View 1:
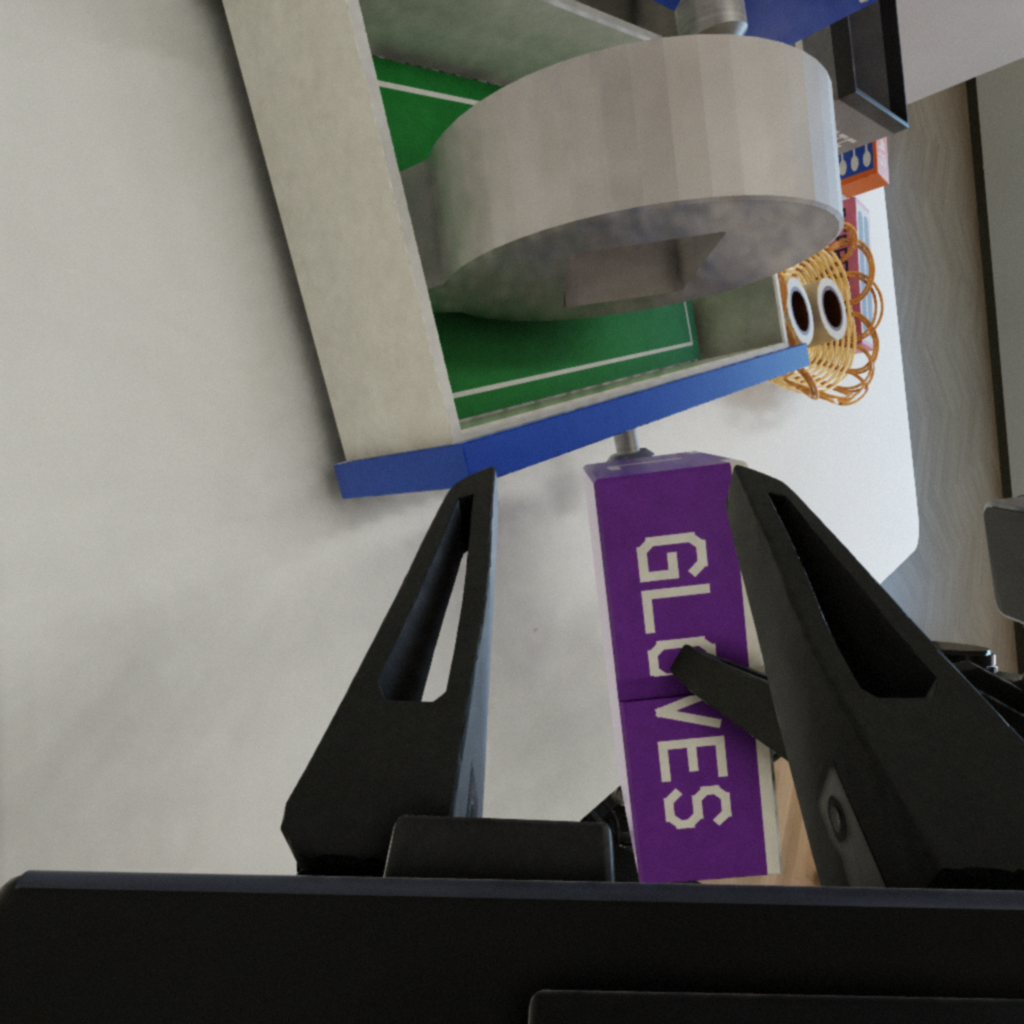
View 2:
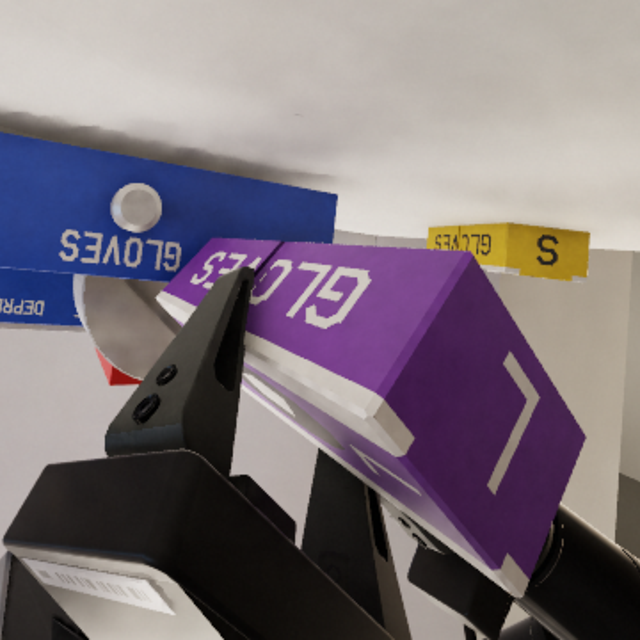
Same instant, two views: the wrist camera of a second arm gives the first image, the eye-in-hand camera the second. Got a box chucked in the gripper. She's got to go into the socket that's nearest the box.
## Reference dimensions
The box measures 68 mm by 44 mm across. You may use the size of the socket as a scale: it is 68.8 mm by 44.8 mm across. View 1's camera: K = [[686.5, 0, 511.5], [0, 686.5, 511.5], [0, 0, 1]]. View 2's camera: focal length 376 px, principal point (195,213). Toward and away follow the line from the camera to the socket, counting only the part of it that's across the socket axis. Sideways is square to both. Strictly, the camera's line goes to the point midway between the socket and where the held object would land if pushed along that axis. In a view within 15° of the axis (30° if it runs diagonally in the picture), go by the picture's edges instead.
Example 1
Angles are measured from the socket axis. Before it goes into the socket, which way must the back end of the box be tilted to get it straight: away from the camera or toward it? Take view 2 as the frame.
The back end must be tilted 3° away from the camera.
